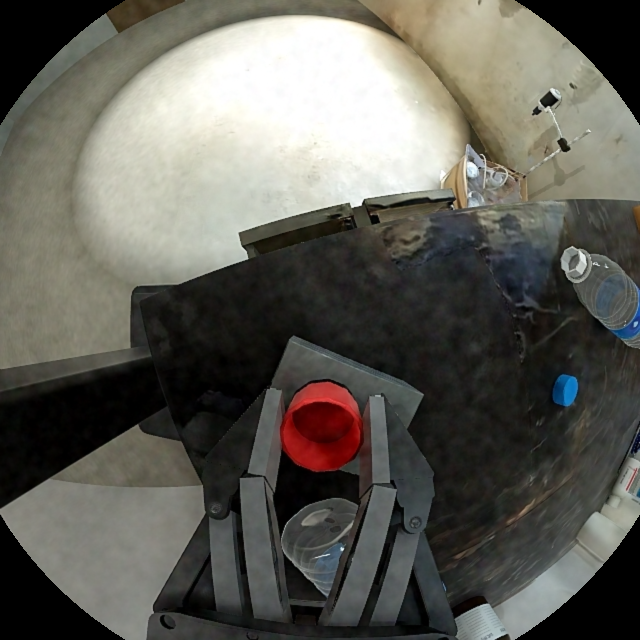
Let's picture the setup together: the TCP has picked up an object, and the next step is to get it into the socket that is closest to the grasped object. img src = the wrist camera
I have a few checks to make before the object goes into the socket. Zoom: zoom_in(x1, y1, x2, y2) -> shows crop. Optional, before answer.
zoom_in(230, 320, 380, 470)
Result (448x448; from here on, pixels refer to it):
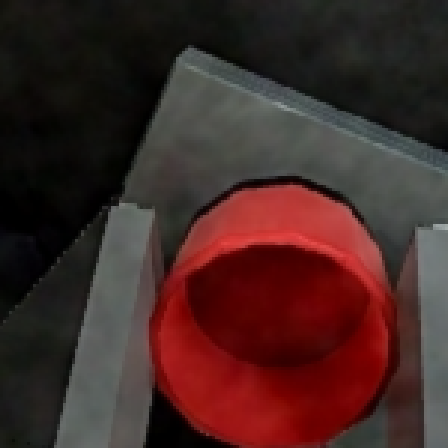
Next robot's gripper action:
Swing the object's tail end 4° right, pivoting on its leading end. Then guide it straight in.
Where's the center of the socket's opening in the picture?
(278, 275)
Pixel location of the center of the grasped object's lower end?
(279, 281)
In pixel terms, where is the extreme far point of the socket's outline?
(290, 366)
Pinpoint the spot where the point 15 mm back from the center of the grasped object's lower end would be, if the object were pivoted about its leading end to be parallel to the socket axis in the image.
(284, 315)
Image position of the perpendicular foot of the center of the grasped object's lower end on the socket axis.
(279, 281)
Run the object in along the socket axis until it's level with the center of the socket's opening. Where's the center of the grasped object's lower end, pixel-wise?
(279, 275)
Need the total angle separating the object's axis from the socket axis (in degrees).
4
